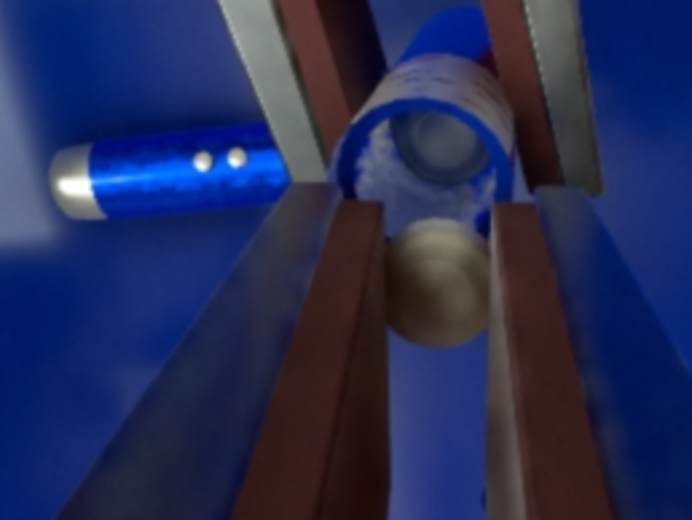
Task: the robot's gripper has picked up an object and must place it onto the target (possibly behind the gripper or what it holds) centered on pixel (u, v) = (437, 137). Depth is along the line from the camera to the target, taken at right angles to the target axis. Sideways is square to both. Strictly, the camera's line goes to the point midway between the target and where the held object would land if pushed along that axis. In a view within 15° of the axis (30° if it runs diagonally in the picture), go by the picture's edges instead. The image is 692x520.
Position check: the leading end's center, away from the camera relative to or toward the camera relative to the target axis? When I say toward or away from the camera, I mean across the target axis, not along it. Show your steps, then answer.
Leading end at [438, 276], target at [437, 137]
Gap along the axis ≈ 17.1 mm
Pushed straight on, it lands at [458, 207]
Its miss has a component of 57.3 px away from the camera
Scale that way ≈ 11.28 px/mm
Offset = 57.3 / 11.28 = 5.1 mm
So: Away

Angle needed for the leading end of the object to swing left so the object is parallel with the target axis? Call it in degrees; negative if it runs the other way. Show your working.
Leading end at [438, 276]
10 mm back along its center line: [434, 332]
If it were straight, that would be at [422, 332]
The difference has a component of 11.7 px right
At about 15.85 px/mm, that's 11.7 / 15.85 = 0.7 mm
Its tail end leans asin(0.7 / 10) = 4° that way, so its leading end points left
So: -4
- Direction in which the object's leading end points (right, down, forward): [-0.04, -0.44, 0.90]
